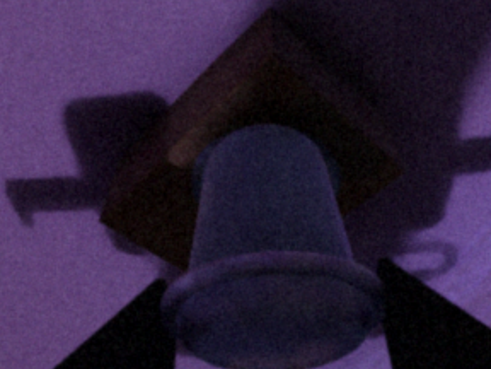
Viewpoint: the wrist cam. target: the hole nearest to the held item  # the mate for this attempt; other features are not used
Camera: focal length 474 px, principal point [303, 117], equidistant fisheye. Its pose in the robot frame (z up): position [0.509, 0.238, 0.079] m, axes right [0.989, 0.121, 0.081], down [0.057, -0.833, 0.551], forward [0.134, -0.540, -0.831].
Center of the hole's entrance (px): [266, 186]
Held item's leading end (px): [265, 163]
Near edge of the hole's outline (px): [264, 133]
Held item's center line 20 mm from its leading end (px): [269, 240]
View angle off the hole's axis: 42°
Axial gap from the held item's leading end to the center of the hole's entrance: 0.006 m
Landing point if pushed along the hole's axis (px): [264, 147]
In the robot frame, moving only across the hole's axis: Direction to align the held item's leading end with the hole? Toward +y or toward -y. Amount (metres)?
0.012 m -y
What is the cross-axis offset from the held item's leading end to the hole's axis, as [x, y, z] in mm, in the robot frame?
[1.1, -11.5, 0.0]
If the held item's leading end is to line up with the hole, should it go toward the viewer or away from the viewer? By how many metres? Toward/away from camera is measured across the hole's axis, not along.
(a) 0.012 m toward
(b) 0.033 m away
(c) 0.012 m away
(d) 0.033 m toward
c
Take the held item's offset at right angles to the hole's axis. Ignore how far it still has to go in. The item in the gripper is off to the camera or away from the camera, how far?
To the camera, 12 mm.
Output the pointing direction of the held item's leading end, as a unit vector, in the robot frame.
[-0.03, 0.12, -0.99]
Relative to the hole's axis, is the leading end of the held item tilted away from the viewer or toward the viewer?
Toward
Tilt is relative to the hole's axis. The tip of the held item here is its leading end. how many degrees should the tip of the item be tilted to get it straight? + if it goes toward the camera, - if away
-7°
